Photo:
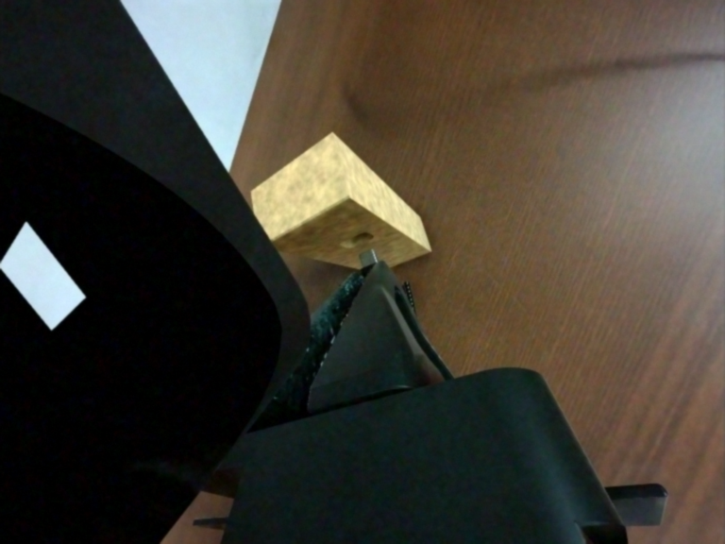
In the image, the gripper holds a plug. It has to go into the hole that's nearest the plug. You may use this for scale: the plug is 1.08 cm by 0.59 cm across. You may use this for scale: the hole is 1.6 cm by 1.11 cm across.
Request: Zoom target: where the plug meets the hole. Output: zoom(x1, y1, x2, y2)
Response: zoom(310, 200, 410, 300)
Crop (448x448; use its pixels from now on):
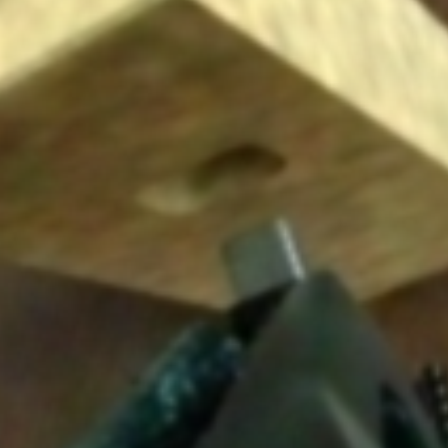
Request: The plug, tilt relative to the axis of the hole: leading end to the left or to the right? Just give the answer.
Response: Left
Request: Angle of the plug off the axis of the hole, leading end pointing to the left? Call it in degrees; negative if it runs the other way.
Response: 5
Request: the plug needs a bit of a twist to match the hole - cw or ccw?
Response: ccw
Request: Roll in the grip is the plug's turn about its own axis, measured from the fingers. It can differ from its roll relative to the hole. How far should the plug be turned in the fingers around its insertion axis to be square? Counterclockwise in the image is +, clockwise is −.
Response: 15°
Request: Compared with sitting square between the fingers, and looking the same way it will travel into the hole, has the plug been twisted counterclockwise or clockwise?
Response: clockwise
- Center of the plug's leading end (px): (253,233)
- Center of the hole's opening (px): (211,181)
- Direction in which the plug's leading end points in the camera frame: [-0.32, -0.90, 0.30]
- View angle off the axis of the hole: 68°
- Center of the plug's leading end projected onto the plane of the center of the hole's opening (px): (236,172)
